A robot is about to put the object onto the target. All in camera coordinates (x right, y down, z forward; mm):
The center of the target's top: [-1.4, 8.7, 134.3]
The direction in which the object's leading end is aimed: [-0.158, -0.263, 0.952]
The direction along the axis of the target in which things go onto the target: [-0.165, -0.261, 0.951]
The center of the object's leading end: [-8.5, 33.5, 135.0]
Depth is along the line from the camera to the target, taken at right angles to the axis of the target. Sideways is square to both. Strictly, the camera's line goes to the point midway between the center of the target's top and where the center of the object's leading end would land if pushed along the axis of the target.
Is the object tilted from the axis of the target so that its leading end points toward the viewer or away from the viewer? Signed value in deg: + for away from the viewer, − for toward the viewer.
0

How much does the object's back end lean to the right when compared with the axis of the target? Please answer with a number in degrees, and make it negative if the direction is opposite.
0

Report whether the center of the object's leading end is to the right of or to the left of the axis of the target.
Left

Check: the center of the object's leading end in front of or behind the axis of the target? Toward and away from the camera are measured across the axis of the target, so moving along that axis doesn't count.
Behind
